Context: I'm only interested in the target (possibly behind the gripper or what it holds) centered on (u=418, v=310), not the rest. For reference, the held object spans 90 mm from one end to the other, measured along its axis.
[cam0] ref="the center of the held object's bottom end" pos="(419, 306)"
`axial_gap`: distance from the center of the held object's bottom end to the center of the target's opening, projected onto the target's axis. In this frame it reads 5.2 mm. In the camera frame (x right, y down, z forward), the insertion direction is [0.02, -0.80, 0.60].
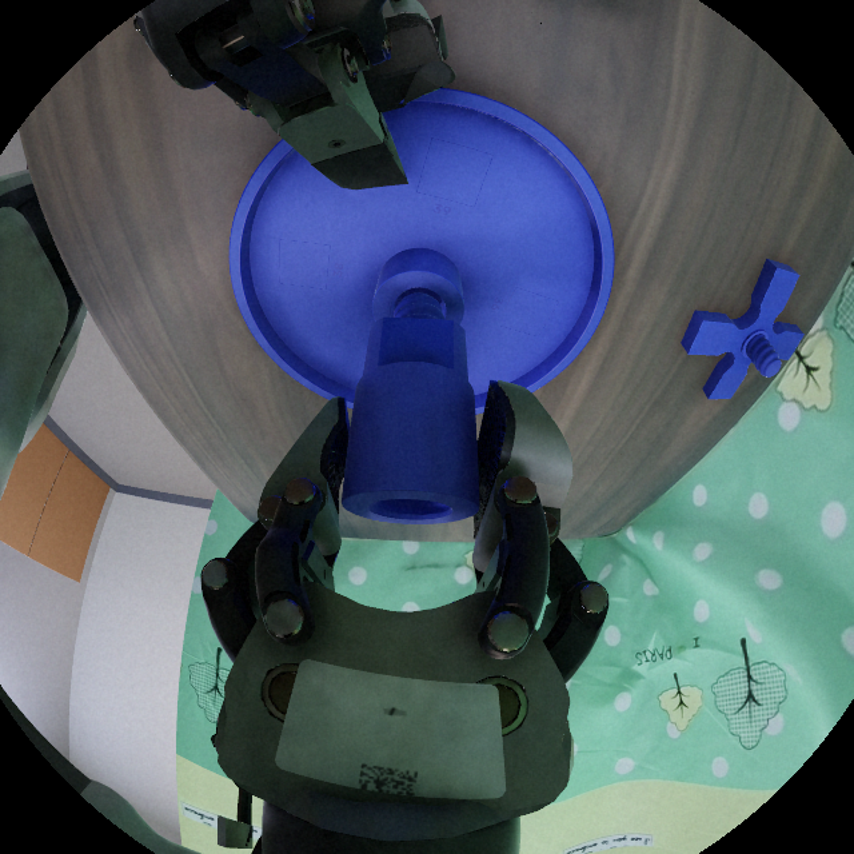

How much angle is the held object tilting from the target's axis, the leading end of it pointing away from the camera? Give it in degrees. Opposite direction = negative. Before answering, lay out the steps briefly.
If it were straight, the held object would be seen about 33° from end-on
It's seen about 42° from end-on
Its rear end leans 42 - 33 = 9° further from the camera, so its leading end points nearer to the camera
Answer: -9
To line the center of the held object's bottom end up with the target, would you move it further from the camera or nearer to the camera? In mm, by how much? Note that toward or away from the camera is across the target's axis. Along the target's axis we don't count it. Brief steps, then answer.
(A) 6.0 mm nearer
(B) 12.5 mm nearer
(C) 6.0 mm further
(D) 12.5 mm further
Leading end at (419, 306), target at (418, 310)
Gap along the axis ≈ 5.2 mm
Pushed straight in, it lands at (419, 300)
Its miss has a component of 10.6 px nearer to the camera
Scale that way ≈ 1.78 px/mm
Offset = 10.6 / 1.78 = 6.0 mm
Answer: C
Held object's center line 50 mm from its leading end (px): (414, 400)
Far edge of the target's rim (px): (417, 332)
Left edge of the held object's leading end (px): (399, 305)
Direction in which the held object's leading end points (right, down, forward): [0.02, -0.88, 0.47]
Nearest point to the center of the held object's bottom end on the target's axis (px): (417, 316)
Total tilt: 9 degrees
